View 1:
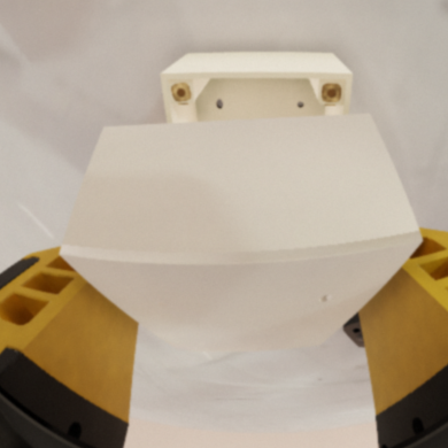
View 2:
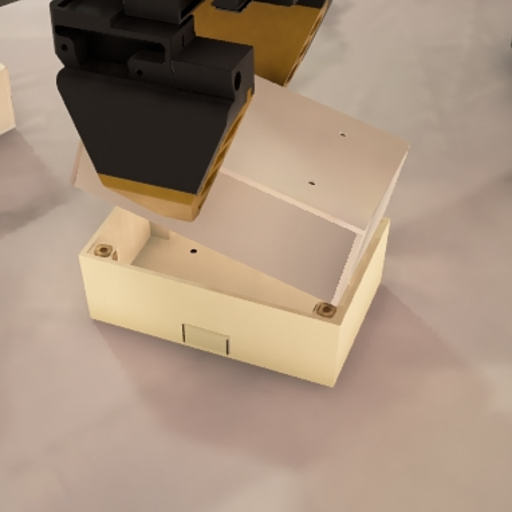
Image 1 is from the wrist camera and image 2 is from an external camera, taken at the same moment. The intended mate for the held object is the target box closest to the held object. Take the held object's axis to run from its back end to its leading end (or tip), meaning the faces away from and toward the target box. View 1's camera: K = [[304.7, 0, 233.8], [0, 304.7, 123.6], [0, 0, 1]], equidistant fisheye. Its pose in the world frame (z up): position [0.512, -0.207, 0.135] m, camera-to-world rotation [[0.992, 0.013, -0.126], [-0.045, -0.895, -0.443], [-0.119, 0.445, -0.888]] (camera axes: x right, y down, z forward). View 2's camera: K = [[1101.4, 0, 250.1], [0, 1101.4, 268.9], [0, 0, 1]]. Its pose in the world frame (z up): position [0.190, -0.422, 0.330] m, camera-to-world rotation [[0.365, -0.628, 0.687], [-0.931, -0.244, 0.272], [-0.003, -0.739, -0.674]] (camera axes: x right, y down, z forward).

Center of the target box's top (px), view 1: (256, 198)
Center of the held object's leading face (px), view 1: (243, 236)
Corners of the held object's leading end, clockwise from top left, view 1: (103, 126), (369, 113), (311, 281), (182, 286)
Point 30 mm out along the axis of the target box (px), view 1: (250, 253)
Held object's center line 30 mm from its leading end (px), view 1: (245, 313)
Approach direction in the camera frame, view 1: [0.12, -0.44, 0.89]
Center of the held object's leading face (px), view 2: (233, 199)
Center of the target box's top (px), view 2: (237, 236)
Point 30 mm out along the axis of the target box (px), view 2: (236, 177)
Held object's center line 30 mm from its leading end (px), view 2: (252, 137)
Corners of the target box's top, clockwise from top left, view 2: (150, 160), (391, 217), (340, 326), (77, 255)
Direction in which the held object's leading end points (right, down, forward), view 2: [-0.25, 0.73, 0.64]
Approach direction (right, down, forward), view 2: [0.00, 0.74, 0.67]
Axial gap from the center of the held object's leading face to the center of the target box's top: 21.9 mm
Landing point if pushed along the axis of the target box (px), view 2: (234, 241)
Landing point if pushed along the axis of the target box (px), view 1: (248, 198)
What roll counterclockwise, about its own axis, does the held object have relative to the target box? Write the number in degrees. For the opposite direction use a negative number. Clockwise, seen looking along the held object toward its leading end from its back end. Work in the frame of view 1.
0
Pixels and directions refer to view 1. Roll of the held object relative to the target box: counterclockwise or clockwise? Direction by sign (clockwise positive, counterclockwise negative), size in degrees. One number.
0
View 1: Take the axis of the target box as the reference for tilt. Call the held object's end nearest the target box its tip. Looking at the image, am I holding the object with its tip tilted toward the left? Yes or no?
Yes
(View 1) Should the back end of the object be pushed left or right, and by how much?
Left, 8°
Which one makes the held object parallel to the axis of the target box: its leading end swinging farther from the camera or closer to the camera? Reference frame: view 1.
Farther
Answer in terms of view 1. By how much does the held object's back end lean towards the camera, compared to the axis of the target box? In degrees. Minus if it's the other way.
-13
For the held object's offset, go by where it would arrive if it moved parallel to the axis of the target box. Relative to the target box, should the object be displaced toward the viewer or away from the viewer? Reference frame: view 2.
Away from the viewer
